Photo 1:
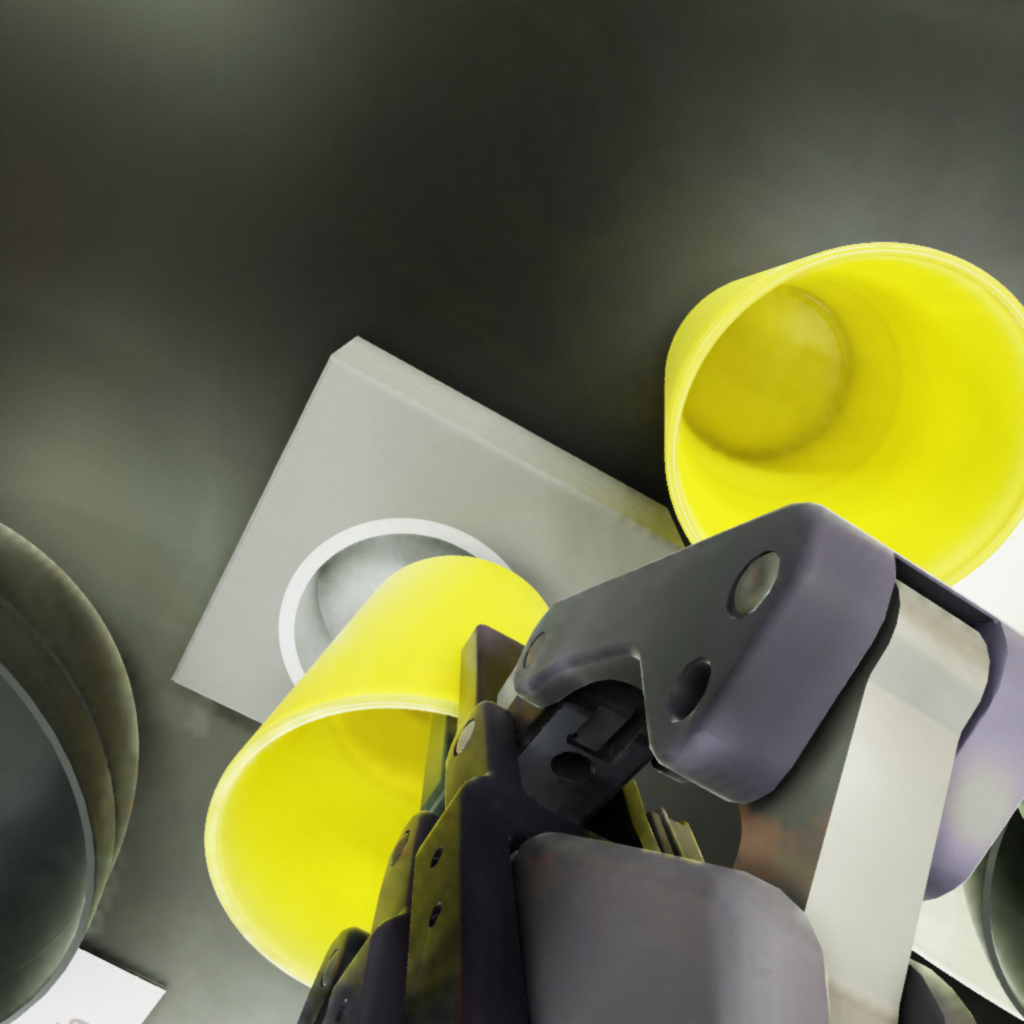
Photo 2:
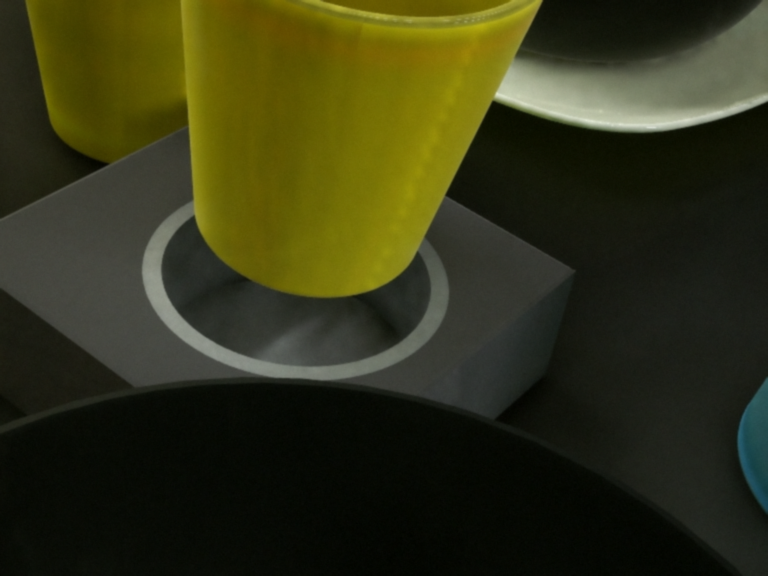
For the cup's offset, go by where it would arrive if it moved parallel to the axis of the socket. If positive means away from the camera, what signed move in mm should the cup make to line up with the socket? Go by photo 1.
+4.6 mm

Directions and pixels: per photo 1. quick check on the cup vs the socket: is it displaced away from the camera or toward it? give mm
toward the camera, 4.6 mm

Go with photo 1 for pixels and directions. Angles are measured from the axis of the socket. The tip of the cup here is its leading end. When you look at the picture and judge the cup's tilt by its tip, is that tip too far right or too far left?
The tip is too far right.

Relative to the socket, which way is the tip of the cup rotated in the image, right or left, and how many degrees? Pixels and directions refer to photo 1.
Right, 2 degrees

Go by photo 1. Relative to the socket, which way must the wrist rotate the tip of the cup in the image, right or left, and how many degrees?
Left, 2 degrees

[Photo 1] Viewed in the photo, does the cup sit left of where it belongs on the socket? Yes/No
No

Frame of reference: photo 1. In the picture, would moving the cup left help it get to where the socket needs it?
Yes

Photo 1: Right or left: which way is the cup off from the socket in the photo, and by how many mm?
Right, 14.2 mm

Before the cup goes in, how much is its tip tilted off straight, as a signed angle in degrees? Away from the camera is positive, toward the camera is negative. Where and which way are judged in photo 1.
-4°

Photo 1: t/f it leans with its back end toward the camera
false
